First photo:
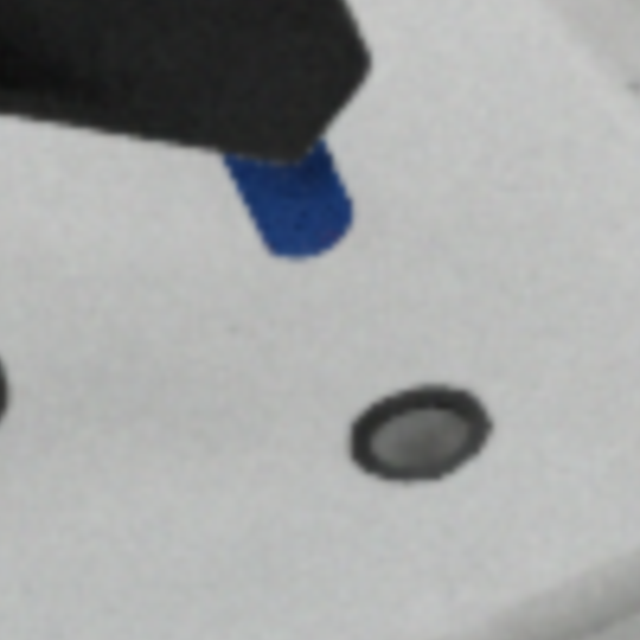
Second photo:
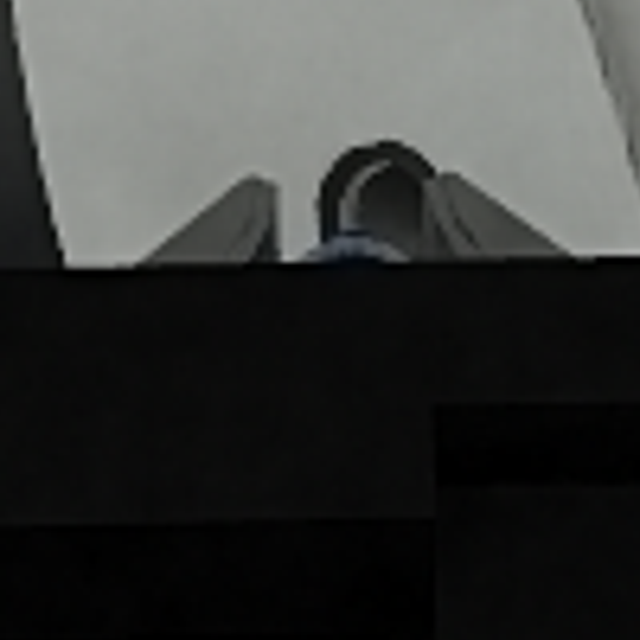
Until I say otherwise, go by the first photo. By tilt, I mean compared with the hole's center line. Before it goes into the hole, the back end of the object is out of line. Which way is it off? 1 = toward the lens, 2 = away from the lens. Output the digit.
1
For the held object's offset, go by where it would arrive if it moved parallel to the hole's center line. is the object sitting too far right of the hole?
no
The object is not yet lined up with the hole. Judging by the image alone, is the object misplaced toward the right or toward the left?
Toward the left
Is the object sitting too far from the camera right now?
No
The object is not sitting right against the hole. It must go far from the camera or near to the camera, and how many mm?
Far from the camera, by 1 mm.
